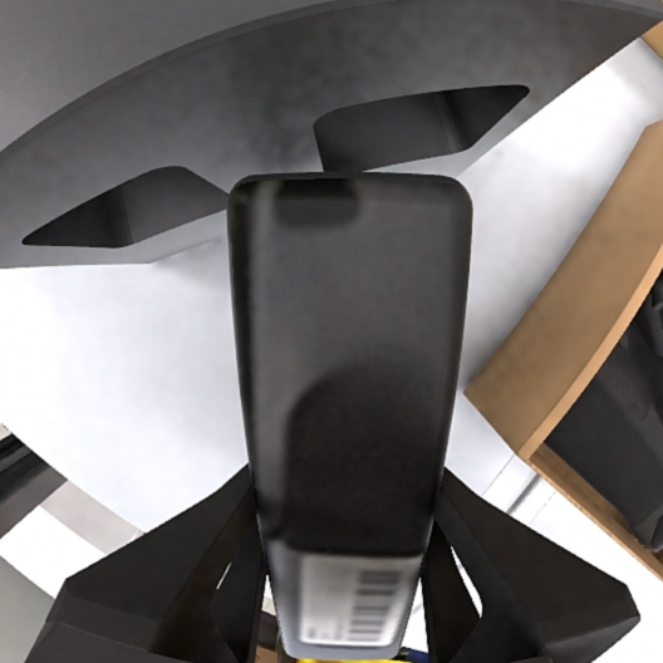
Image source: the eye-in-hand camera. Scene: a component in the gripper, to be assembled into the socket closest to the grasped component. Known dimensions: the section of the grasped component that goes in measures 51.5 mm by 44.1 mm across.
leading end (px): (347, 180)
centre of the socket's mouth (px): (411, 136)
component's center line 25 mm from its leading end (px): (348, 288)
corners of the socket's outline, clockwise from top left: (309, 115), (539, 83), (466, 152), (325, 180)
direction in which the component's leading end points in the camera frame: [-0.01, -0.93, -0.36]
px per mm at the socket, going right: 3.8
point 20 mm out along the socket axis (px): (431, 208)
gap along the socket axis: 11.0 mm
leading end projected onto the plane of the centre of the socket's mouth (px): (335, 136)

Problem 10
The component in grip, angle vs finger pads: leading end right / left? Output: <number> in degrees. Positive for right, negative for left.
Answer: -1

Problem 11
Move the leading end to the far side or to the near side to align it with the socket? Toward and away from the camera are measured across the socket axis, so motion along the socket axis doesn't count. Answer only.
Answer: far side

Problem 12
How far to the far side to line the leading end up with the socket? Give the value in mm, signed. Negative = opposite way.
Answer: +15.1

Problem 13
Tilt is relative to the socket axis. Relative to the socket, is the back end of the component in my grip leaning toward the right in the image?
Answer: No

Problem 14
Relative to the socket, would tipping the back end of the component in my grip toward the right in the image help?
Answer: Yes

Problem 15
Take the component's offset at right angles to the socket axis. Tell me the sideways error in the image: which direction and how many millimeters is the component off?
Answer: Left, 17.6 mm

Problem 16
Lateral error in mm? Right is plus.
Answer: -17.6 mm

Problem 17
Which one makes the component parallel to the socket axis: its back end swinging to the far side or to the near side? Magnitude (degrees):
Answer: 7° to the near side

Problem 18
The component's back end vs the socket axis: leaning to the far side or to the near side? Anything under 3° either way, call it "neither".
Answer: far side

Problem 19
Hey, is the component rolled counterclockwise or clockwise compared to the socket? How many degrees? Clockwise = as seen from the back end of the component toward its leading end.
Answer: 1° counterclockwise
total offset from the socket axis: 23.2 mm
